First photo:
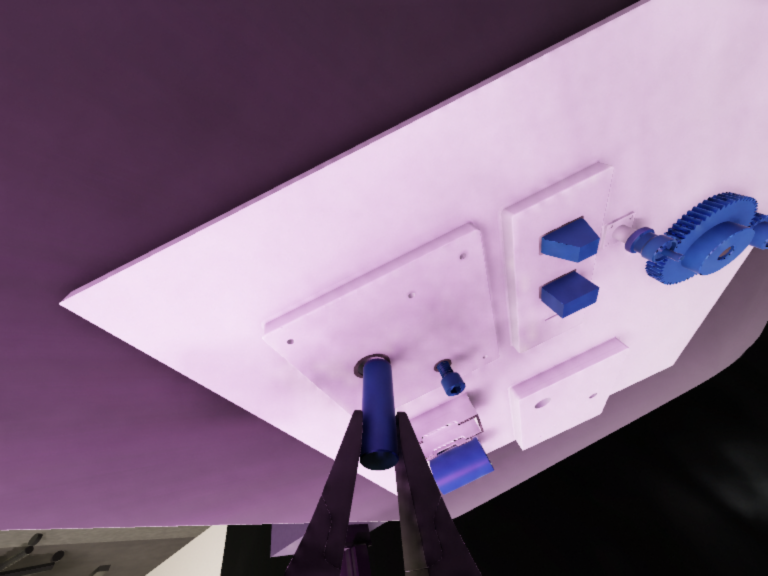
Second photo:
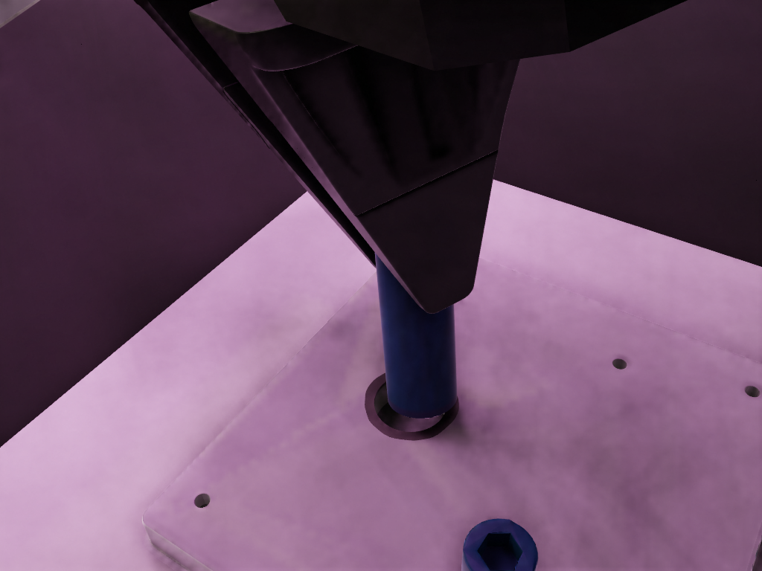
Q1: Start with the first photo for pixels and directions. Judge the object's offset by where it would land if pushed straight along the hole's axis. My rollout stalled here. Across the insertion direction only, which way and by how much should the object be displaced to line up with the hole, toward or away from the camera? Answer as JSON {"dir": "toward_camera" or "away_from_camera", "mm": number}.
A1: {"dir": "away_from_camera", "mm": 1.2}
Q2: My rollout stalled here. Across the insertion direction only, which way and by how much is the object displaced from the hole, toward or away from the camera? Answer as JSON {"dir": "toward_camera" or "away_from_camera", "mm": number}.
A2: {"dir": "toward_camera", "mm": 1.2}
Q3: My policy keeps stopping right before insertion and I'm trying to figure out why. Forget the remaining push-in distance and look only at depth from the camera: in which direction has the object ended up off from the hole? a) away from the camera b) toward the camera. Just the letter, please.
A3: b
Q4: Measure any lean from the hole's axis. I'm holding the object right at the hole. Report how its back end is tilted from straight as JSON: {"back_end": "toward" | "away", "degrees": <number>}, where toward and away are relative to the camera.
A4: {"back_end": "toward", "degrees": 8.1}
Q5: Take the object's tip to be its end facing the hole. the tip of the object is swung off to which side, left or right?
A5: right
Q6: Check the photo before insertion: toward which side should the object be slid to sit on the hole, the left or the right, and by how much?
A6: The left, 2.6 mm
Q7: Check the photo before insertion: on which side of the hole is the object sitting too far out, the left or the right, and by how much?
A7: The right, 2.6 mm
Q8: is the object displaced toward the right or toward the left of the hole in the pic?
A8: toward the right
